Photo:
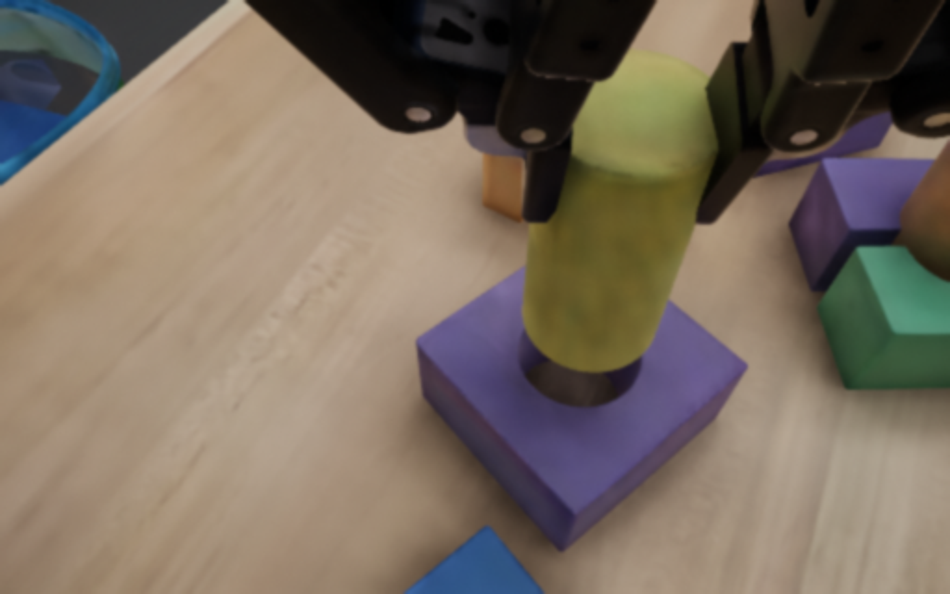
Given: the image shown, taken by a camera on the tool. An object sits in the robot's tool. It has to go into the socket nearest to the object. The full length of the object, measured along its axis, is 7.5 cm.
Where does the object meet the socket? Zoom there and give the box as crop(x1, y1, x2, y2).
crop(270, 30, 830, 590)
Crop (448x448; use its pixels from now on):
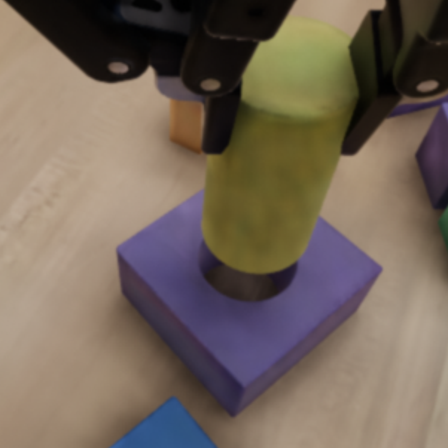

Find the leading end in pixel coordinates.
(255, 227)

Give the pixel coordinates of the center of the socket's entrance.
(247, 257)

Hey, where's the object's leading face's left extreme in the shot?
(202, 215)

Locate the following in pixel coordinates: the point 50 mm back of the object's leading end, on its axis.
(276, 131)

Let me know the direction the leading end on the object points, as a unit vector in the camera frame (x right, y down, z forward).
[0.01, 0.57, 0.82]

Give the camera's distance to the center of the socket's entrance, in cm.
23.4 cm

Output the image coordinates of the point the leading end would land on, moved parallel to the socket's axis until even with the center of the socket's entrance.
(246, 266)

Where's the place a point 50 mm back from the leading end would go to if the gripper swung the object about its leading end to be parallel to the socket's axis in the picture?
(277, 128)

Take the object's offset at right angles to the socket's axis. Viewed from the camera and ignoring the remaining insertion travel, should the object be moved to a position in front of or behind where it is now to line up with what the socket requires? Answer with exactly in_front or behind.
behind

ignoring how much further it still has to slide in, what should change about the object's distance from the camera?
make it farther
